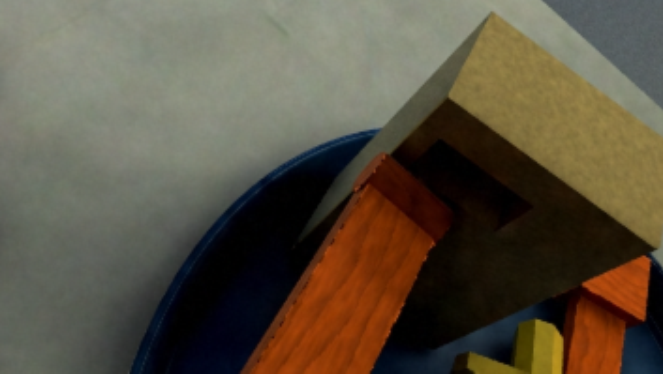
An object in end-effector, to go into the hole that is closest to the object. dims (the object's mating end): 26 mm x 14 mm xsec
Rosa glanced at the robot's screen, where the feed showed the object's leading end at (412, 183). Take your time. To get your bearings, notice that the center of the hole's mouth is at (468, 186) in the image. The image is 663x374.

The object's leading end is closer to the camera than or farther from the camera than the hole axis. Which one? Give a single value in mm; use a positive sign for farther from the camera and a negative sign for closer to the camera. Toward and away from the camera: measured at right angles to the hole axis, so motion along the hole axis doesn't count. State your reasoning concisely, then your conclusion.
Leading end at (412, 183), hole at (468, 186)
Gap along the axis ≈ 2.2 mm
Pushed straight in, it lands at (415, 177)
Its miss has a component of 15.1 px farther from the camera
Scale that way ≈ 2.09 px/mm
Offset = 15.1 / 2.09 = 7.2 mm
So: 7.2
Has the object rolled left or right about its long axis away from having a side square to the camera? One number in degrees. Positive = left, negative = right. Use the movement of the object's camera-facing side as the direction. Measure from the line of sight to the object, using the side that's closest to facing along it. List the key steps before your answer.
Across its leading end, its midline runs from (379, 153) to (446, 212)
Square to the camera, that would run from (373, 159) to (452, 206)
So it's rolled about 18° right
So: -18
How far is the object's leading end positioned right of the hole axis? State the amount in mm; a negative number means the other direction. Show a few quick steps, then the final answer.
Leading end at (412, 183), hole at (468, 186)
Gap along the axis ≈ 2.2 mm
Pushed straight in, it lands at (415, 177)
Its miss has a component of 51.8 px left
Scale that way ≈ 3.58 px/mm
Offset = 51.8 / 3.58 = 14.5 mm
So: -14.5
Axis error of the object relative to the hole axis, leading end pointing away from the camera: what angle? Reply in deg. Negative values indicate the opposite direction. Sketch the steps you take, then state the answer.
Leading end at (412, 183)
50 mm back along its center line: (327, 336)
If it were straight, that would be at (331, 342)
The difference has a component of 2.8 px closer to the camera
At about 1.69 px/mm, that's 2.8 / 1.69 = 1.7 mm
Its tail end leans asin(1.7 / 50) = 2° that way, so its leading end points farther from the camera
So: 2
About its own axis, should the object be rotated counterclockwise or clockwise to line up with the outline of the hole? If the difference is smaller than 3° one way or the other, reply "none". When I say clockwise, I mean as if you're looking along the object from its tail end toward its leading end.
counterclockwise
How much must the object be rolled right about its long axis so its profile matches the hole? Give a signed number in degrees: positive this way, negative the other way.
-6
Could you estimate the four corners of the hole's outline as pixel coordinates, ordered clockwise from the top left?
(407, 168), (439, 138), (534, 207), (495, 231)
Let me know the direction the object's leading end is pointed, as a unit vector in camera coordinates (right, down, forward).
[0.42, -0.56, 0.72]
